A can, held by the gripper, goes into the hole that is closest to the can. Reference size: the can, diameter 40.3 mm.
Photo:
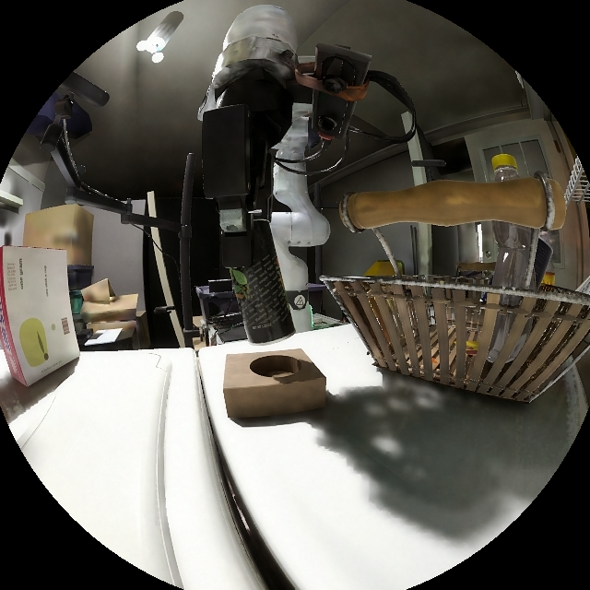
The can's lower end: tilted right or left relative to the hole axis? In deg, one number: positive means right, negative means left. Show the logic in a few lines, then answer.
Lower end at (272, 336)
50 mm back along its center line: (256, 277)
If it were straight, that would be at (270, 275)
The difference has a component of 13.9 px left
At about 1.26 px/mm, that's 13.9 / 1.26 = 11.0 mm
Its tail end leans asin(11.0 / 50) = 13° that way, so its lower end points right
Final answer: 13
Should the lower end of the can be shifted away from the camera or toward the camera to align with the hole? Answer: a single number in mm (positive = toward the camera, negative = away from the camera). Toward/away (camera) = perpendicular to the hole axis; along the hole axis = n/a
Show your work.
Lower end at (272, 336), hole at (275, 365)
Gap along the axis ≈ 24.6 mm
Pushed straight in, it lands at (273, 363)
Its miss has a component of 1.3 px away from the camera
Scale that way ≈ 0.49 px/mm
Offset = 1.3 / 0.49 = 2.7 mm
Final answer: 2.7
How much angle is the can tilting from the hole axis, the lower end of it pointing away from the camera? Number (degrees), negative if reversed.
-2
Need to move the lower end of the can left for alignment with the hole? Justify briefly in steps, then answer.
Lower end at (272, 336), hole at (275, 365)
Gap along the axis ≈ 24.6 mm
Pushed straight in, it lands at (273, 363)
Its miss has a component of 2.4 px left
Scale that way ≈ 1.17 px/mm
Offset = 2.4 / 1.17 = 2.1 mm
Final answer: no
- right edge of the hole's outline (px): (301, 363)
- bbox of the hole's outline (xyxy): [249, 355, 302, 377]
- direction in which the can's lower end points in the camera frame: [0.23, 0.97, 0.11]
